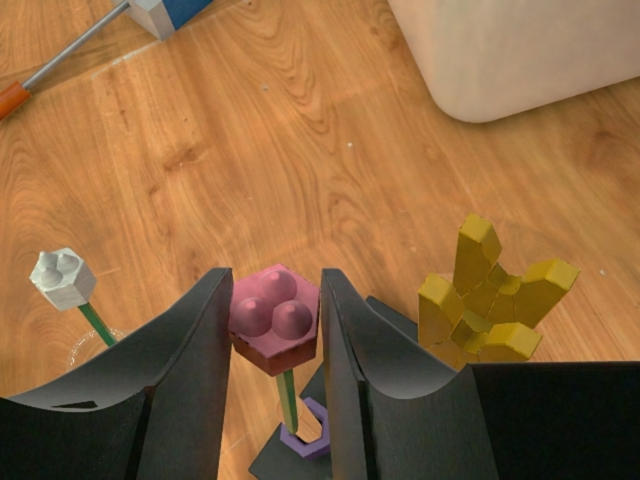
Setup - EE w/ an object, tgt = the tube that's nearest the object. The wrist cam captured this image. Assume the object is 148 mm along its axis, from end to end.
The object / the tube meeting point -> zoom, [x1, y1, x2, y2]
[230, 350, 360, 480]
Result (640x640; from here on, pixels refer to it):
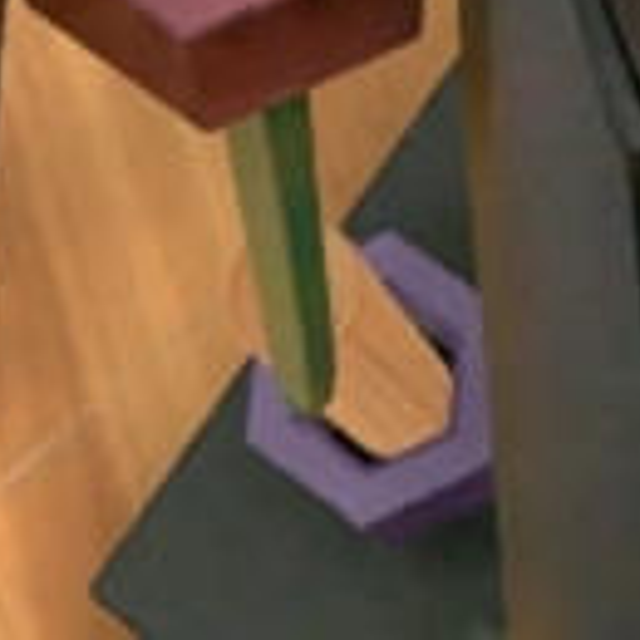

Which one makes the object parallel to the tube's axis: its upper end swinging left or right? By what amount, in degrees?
7 degrees left

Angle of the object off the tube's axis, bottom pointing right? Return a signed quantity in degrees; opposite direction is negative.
-7

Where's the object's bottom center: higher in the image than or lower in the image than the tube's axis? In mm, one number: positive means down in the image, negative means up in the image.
8.9

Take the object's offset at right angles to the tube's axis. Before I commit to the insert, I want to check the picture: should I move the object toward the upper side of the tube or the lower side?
Move it toward the upper side in the picture.

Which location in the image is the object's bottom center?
(308, 391)

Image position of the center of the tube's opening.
(293, 289)

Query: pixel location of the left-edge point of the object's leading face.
(283, 391)

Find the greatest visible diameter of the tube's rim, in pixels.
126

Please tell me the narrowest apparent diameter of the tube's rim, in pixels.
118

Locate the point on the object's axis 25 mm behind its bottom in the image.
(299, 332)

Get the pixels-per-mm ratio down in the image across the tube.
11.7

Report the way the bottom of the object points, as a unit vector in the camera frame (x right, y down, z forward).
[-0.01, 0.46, 0.89]

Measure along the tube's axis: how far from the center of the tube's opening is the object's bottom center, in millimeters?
Unclear when looking along the axis: about 0 to 11 mm. A look from the side would help.

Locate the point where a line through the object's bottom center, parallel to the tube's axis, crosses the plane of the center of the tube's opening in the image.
(312, 394)
